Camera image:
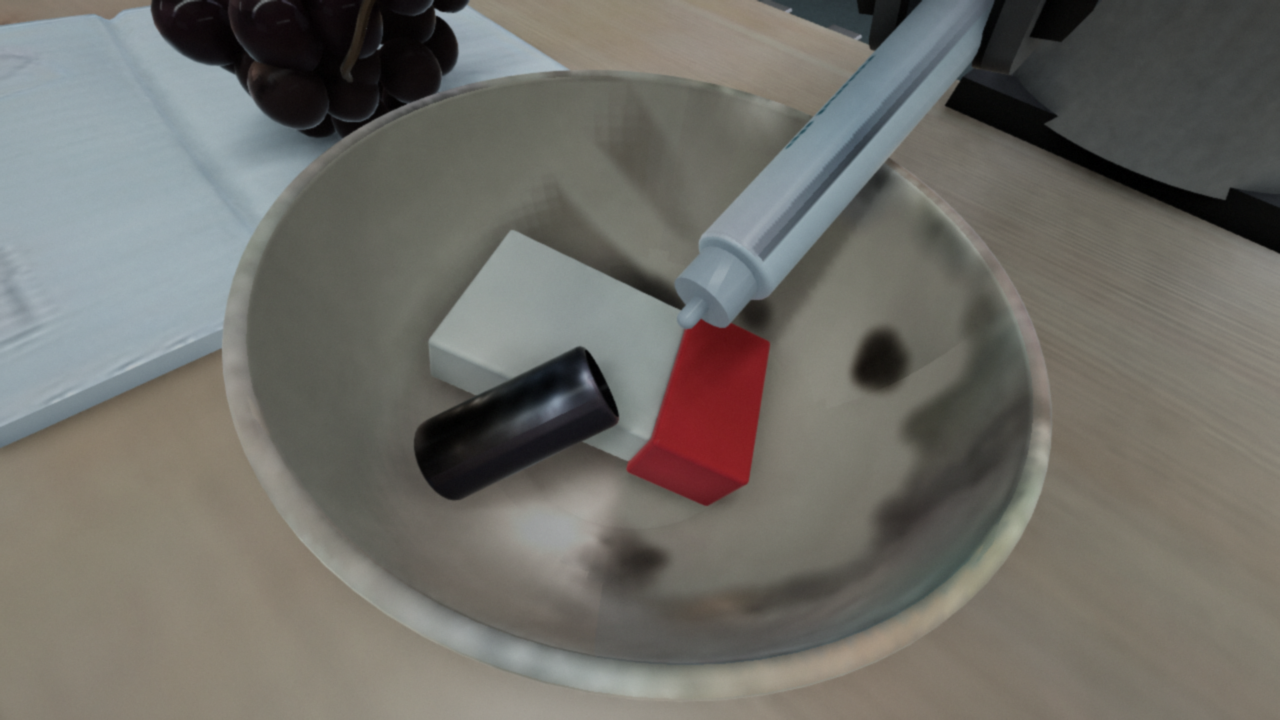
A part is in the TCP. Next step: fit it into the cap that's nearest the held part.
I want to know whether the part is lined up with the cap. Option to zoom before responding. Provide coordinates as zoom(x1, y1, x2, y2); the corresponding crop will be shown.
zoom(460, 70, 990, 600)
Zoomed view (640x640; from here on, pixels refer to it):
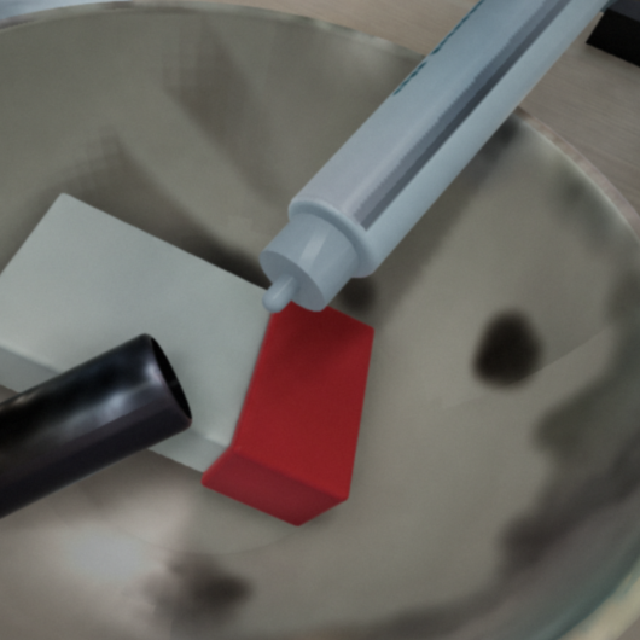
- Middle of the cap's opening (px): x=171, y=378
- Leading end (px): x=266, y=309
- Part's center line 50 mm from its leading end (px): x=480, y=71
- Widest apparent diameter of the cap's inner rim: 90 px
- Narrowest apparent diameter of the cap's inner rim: 11 px
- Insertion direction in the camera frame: [-0.90, 0.44, 0.03]
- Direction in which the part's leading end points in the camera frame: [-0.66, 0.73, -0.19]
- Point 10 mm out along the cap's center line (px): x=235, y=347
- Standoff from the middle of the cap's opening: 15.9 mm
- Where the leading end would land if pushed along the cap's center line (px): x=159, y=361
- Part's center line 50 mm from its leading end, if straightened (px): x=612, y=140
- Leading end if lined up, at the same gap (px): x=273, y=328
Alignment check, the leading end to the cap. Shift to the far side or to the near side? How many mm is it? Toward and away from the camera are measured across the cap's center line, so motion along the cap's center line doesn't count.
Far side, 4.1 mm
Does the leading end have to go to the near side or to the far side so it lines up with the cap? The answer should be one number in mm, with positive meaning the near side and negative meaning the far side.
-4.1
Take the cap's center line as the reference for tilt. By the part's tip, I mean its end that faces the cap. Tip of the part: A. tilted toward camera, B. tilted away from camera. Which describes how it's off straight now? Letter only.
A
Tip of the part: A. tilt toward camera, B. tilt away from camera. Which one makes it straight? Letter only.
B
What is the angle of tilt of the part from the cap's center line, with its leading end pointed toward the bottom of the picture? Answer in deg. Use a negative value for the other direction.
21
